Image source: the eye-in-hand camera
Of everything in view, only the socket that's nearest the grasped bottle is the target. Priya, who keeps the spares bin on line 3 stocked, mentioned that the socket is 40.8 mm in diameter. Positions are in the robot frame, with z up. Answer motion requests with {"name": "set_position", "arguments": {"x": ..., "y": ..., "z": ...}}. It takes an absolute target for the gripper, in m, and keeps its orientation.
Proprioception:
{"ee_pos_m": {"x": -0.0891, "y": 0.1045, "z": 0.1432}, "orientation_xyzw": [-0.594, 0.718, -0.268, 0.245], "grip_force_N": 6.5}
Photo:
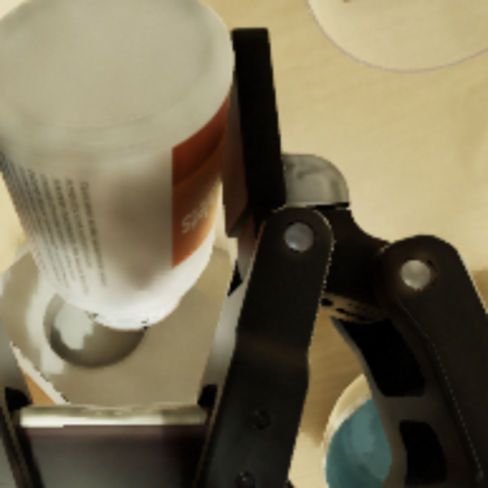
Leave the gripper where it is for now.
{"name": "set_position", "arguments": {"x": -0.0891, "y": 0.1045, "z": 0.1432}}
